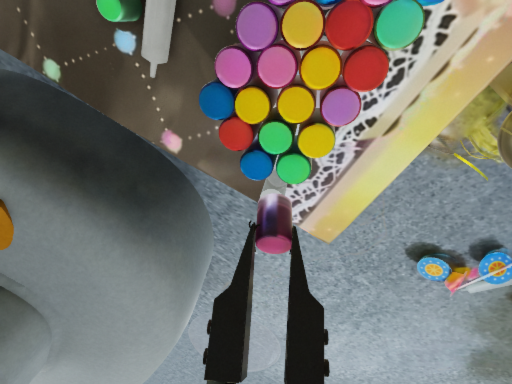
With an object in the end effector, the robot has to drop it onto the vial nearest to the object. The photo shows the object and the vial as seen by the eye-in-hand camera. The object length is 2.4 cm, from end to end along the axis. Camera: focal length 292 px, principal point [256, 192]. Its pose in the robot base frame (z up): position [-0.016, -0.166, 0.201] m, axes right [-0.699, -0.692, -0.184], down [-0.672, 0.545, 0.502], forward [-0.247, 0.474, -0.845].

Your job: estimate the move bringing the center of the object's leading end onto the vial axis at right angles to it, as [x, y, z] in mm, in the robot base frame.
[1.2, 1.9, 0.0]

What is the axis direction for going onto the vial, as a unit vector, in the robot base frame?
[0.00, 0.00, -1.00]

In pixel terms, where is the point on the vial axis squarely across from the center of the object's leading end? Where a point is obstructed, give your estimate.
[270, 204]

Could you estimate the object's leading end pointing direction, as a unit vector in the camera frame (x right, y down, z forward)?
[0.06, -0.75, 0.66]

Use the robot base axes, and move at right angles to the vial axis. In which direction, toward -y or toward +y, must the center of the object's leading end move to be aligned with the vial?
+y

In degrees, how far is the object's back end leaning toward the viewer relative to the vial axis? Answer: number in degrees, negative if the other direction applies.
-17

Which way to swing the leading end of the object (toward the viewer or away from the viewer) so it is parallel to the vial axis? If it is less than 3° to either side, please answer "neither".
away

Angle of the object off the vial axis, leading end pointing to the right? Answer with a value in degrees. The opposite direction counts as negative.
-10

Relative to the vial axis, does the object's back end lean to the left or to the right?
right

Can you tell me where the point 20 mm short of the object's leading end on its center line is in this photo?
[273, 238]

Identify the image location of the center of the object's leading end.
[274, 204]

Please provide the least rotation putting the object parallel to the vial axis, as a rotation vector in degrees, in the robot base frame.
[8, 17, 0]

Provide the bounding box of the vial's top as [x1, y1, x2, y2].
[259, 188, 283, 209]

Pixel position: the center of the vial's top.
[271, 199]

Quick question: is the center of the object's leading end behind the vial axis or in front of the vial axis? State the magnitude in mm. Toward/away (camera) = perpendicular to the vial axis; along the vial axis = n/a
in front, 0.9 mm

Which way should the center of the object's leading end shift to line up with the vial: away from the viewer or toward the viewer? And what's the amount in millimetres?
away, 0.9 mm

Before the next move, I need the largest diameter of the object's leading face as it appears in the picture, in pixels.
34 px

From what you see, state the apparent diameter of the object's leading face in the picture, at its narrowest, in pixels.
21 px

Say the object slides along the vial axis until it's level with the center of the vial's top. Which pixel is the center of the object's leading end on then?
[276, 198]
